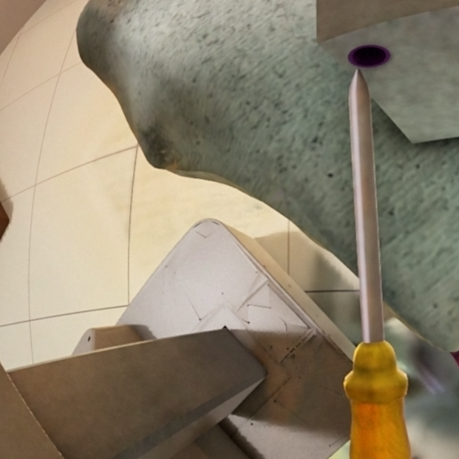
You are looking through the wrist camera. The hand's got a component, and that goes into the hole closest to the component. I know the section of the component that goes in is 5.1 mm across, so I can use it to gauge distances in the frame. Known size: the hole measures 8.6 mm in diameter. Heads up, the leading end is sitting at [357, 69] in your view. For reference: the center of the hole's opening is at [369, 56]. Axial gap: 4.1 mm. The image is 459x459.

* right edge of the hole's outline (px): [386, 55]
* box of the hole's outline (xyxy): [351, 46, 386, 65]
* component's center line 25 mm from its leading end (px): [362, 155]
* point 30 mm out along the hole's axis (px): [377, 154]
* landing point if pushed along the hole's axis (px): [357, 58]
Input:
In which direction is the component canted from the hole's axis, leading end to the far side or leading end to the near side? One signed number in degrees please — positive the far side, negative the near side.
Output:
-4
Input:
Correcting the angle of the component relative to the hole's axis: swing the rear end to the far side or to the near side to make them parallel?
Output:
near side
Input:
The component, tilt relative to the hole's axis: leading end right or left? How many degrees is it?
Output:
right, 1 degree
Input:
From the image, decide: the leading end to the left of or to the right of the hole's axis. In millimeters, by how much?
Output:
left, 3 mm
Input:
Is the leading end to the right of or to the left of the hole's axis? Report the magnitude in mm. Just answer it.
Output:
left, 3 mm
